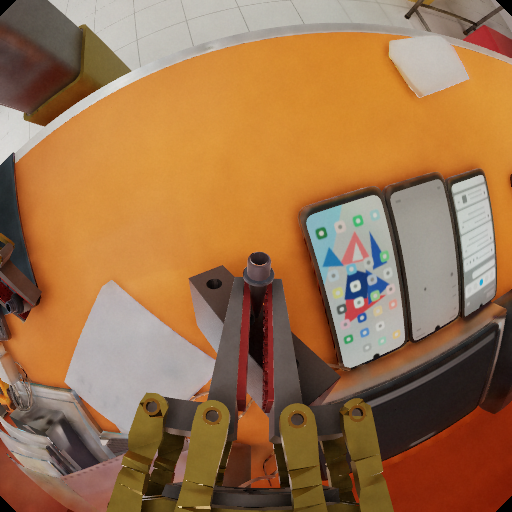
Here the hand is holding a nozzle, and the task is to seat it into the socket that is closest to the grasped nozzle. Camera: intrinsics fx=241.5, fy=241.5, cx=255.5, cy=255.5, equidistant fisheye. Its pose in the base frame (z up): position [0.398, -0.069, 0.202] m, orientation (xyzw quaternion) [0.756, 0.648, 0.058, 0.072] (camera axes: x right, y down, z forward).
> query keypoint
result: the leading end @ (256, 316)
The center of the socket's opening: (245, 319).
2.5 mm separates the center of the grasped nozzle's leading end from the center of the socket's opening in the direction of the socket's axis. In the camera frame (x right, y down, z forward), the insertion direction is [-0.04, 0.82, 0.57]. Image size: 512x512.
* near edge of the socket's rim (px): (245, 326)
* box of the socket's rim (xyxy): [236, 312, 255, 326]
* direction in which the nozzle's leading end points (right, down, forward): [-0.03, 0.74, 0.67]
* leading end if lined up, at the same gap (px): (246, 316)
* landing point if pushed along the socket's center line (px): (256, 319)

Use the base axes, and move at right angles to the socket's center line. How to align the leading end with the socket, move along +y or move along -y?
-y

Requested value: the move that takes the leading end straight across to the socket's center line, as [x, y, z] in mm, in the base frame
[-1.0, -5.5, 0.4]

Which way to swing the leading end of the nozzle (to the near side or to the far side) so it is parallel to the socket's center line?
near side

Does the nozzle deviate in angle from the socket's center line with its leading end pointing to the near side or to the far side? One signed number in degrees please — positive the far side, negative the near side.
7

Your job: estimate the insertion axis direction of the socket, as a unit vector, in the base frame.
[0.89, -0.18, -0.41]

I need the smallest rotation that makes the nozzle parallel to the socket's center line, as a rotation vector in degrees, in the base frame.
[-2, -7, -1]
